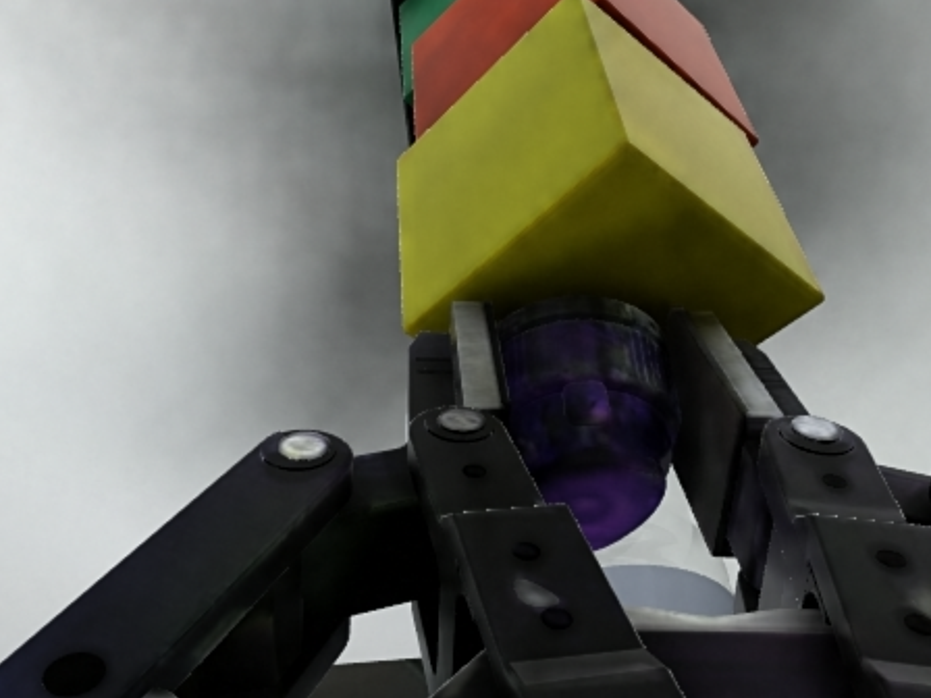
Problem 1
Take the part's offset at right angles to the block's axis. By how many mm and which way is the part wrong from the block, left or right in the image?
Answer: 8.4 mm left
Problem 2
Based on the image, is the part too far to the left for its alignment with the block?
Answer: Yes
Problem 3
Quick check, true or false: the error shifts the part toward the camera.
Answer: False
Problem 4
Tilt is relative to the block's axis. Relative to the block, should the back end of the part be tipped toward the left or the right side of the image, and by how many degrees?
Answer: Toward the right side, 3 degrees
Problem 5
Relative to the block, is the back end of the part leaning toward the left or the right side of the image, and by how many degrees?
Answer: Toward the left side, 3 degrees
